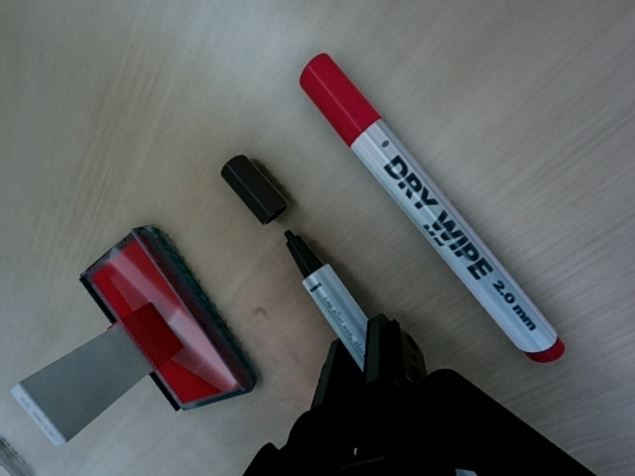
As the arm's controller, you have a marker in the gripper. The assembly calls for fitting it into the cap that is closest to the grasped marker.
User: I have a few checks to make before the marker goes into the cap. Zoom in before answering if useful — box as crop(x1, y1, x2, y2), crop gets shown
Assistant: crop(230, 190, 330, 290)
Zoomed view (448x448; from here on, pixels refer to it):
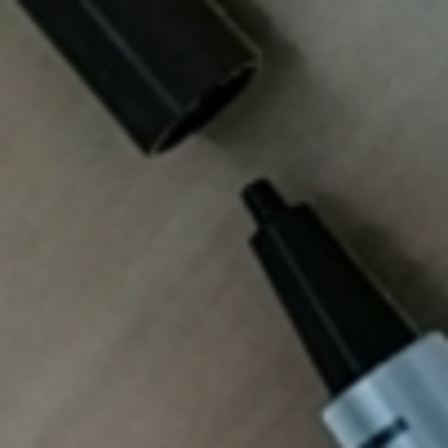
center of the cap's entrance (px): (206, 109)
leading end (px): (253, 186)
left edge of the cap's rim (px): (156, 153)
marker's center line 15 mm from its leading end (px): (328, 296)
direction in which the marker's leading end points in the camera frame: [-0.57, -0.80, 0.18]
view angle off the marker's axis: 74°
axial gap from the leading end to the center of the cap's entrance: 9 mm
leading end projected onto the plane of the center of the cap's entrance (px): (197, 122)
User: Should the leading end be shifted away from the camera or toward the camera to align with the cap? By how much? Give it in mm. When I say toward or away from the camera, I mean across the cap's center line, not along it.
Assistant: Hard to tell from this view: somewhere between 9 mm toward and 5 mm away. I'd look again from closer, or from another side.
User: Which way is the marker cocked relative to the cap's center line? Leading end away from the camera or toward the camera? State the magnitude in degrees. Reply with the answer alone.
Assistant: 11° away
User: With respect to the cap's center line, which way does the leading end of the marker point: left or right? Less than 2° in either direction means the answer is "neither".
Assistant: right
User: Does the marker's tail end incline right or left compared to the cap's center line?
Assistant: left
